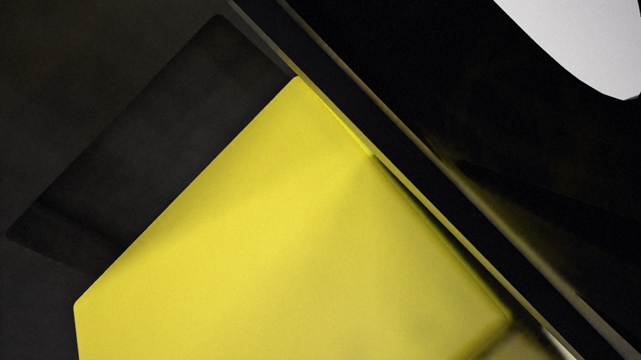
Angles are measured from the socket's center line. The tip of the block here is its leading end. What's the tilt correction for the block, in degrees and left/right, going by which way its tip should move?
4° right

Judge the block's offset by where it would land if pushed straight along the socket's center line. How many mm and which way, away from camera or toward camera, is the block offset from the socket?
4.2 mm away from the camera.

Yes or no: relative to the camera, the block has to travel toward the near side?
Yes

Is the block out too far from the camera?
Yes

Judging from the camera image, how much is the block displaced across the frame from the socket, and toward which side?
7.2 mm toward the right

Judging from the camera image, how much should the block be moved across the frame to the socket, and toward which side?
7.2 mm toward the left
